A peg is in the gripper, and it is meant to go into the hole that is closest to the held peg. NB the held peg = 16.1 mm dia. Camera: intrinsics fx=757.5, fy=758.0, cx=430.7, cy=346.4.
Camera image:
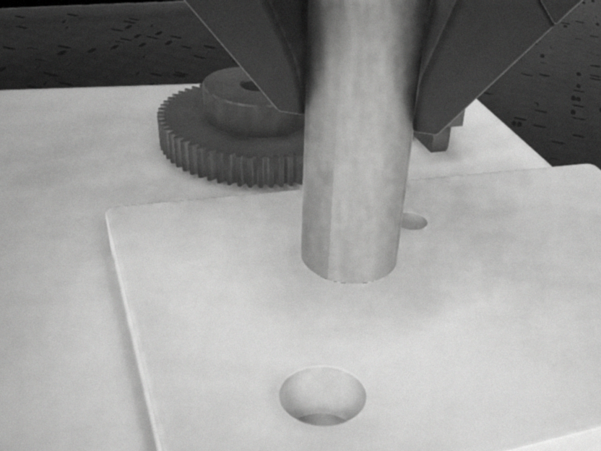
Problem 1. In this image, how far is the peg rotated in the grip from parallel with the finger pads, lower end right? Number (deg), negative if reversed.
+0.6
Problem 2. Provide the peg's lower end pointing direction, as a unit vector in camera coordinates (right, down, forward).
[-0.14, 0.76, 0.64]
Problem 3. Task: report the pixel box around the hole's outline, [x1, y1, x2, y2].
[279, 365, 365, 424]
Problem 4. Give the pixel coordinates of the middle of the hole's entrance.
(323, 394)
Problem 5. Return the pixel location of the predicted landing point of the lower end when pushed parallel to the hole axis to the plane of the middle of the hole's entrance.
(339, 399)
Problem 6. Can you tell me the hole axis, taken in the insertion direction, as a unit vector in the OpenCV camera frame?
[-0.13, 0.77, 0.63]
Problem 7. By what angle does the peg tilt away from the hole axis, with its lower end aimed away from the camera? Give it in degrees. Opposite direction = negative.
+1.0
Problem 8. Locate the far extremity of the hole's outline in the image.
(325, 365)
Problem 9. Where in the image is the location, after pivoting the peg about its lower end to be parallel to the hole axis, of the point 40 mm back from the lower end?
(366, 9)
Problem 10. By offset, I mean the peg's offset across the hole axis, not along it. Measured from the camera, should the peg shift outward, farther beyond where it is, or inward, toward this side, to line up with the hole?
Outward
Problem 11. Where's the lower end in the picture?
(349, 257)
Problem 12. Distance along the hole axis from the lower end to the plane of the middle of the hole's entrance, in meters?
0.033 m
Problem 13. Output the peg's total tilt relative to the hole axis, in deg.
1.1 degrees
